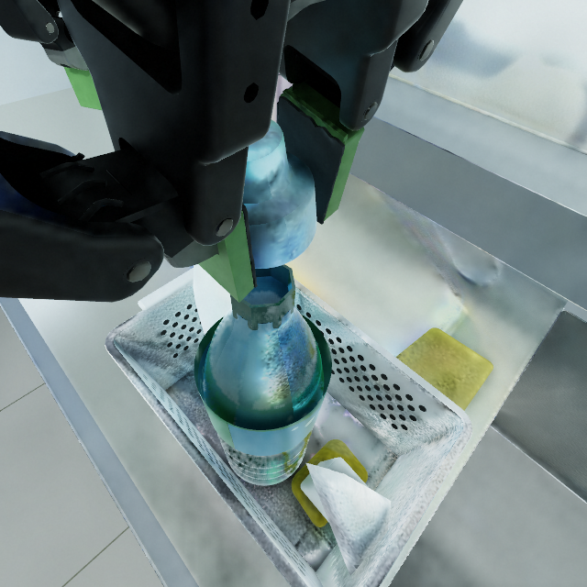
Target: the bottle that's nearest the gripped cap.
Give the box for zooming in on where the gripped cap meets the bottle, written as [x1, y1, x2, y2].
[110, 80, 370, 340]
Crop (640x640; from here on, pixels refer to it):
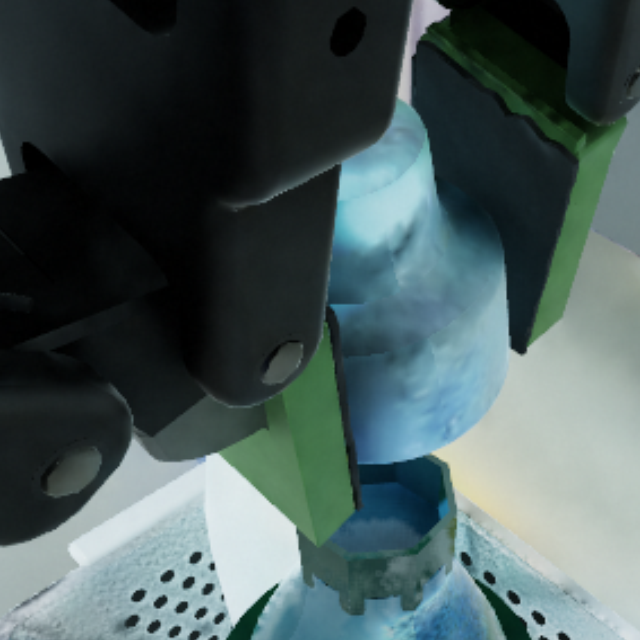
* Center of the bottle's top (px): (374, 493)
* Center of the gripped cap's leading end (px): (384, 365)
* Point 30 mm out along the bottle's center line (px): (371, 360)
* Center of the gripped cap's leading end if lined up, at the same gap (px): (371, 347)
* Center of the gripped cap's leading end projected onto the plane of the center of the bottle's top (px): (385, 511)

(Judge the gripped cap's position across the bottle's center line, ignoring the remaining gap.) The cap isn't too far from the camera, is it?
No, it isn't.

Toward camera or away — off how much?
4 mm toward the camera.

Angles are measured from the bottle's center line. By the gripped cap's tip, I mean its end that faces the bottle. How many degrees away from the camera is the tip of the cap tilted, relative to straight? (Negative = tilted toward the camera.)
8°

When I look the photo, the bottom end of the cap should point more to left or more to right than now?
left

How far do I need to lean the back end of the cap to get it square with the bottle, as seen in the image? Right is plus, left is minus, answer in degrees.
8°
